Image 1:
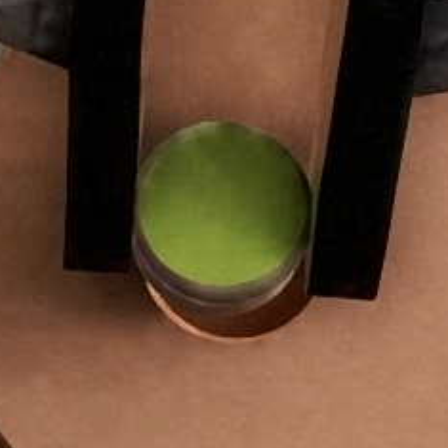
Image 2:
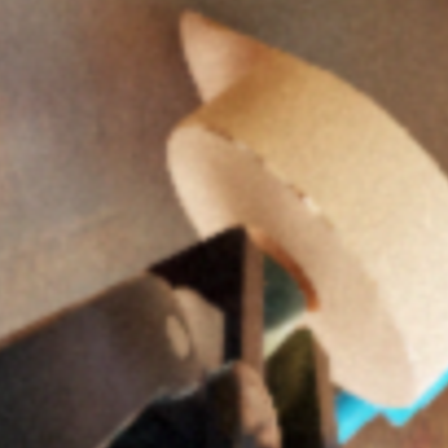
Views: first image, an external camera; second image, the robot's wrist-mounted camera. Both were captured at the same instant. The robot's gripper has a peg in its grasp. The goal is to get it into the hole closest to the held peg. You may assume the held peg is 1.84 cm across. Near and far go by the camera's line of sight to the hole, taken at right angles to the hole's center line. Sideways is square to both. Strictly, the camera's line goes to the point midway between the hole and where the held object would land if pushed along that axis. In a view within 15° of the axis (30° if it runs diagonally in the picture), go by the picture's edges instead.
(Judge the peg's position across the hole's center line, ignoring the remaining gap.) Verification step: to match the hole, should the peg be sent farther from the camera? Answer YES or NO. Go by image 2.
YES

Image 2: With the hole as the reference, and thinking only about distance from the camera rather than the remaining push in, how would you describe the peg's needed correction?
Further from the camera

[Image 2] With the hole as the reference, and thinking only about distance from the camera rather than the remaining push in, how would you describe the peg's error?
Closer to the camera than the target

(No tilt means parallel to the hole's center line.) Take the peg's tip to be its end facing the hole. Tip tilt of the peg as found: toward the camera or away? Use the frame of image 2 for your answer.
As found, the tip is tilted 4.2° away from the camera.

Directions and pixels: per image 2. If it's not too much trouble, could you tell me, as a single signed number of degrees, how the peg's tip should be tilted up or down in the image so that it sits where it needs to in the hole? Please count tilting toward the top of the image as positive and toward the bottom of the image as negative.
-6.2°

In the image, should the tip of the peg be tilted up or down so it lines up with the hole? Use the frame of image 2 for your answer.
down
